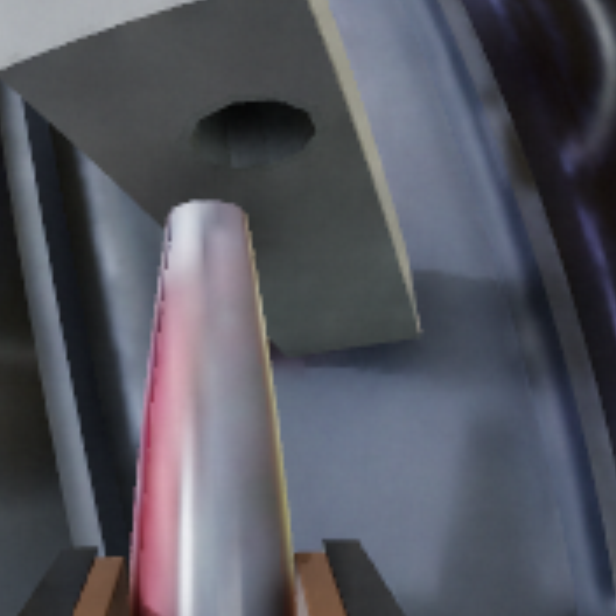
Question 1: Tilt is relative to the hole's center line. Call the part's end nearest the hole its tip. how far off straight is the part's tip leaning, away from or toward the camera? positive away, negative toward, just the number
-5.4°
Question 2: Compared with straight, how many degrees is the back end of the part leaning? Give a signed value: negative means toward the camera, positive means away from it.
+5.4°
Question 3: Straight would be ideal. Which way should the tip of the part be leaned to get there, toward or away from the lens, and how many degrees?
Away from the lens, 5.4°
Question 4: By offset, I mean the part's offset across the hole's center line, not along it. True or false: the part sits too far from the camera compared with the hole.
True
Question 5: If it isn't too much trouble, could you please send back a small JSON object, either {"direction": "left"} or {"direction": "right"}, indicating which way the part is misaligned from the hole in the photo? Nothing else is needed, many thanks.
{"direction": "left"}
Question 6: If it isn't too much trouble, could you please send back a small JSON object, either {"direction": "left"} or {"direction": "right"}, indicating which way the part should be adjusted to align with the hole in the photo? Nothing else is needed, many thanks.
{"direction": "right"}
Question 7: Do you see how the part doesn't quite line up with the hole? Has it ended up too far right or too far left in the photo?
It's ended up too far left.
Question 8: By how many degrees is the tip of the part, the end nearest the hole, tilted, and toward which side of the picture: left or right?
6.1° to the right
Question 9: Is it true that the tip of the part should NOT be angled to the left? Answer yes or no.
no
